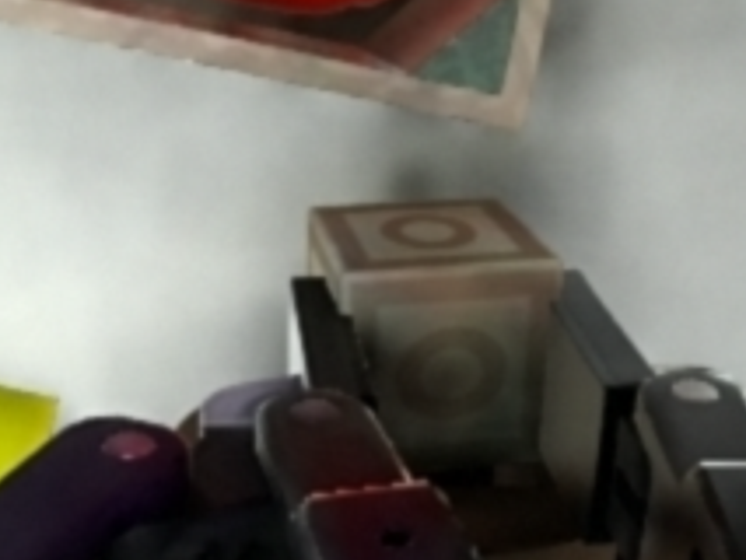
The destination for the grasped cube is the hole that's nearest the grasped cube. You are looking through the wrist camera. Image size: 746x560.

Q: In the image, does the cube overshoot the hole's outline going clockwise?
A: No.
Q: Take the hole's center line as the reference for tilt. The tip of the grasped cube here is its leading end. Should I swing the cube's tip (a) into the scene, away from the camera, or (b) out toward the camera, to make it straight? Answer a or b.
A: b
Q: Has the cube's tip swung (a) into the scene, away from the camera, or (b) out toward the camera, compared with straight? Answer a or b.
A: a
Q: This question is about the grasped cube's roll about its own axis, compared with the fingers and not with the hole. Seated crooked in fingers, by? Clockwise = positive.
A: -4°
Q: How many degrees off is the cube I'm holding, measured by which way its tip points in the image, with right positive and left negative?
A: 2°
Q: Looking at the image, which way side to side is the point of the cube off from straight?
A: Right
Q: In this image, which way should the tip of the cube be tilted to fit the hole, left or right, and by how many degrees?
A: Left, 2 degrees
